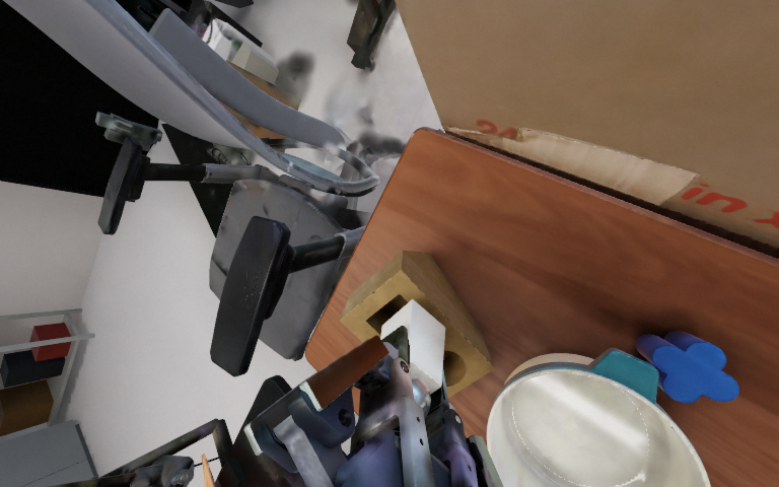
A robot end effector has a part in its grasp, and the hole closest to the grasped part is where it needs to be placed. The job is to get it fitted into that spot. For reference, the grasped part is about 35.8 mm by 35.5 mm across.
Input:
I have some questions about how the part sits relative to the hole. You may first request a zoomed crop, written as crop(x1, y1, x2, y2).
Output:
crop(350, 260, 510, 420)
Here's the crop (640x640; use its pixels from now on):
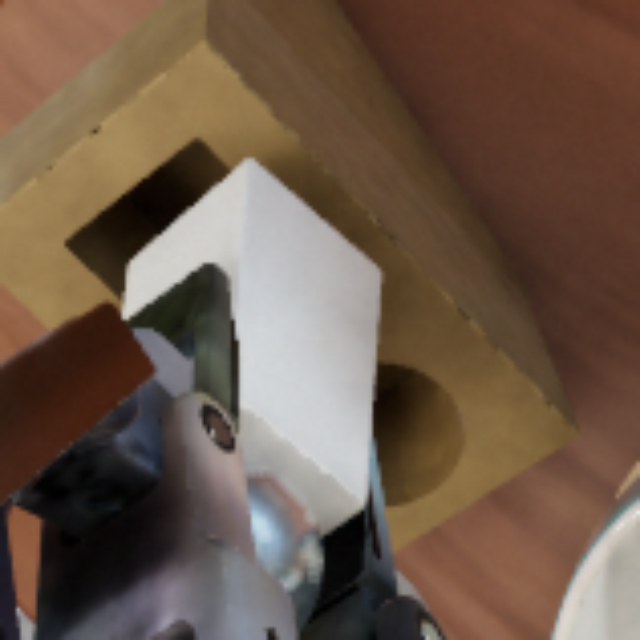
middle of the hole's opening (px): [191, 252]
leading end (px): [253, 265]
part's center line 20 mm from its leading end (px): [247, 333]
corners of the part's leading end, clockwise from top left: [126, 261], [250, 152], [384, 269], [255, 370]
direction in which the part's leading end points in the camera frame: [0.13, -0.34, 0.93]
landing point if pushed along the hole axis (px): [253, 249]
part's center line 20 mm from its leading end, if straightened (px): [254, 329]
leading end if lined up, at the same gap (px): [190, 268]
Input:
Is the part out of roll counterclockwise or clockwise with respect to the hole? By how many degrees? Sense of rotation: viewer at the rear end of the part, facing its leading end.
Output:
5 degrees counterclockwise
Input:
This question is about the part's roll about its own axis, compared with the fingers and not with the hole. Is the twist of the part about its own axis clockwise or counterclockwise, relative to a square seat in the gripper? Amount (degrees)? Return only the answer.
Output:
5 degrees counterclockwise
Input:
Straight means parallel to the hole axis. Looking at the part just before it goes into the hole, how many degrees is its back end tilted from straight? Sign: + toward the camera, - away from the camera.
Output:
-3°
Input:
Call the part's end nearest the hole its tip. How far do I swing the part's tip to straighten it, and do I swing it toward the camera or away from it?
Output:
3°, away from the camera
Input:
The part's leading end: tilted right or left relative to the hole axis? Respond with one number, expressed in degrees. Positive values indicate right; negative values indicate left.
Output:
3
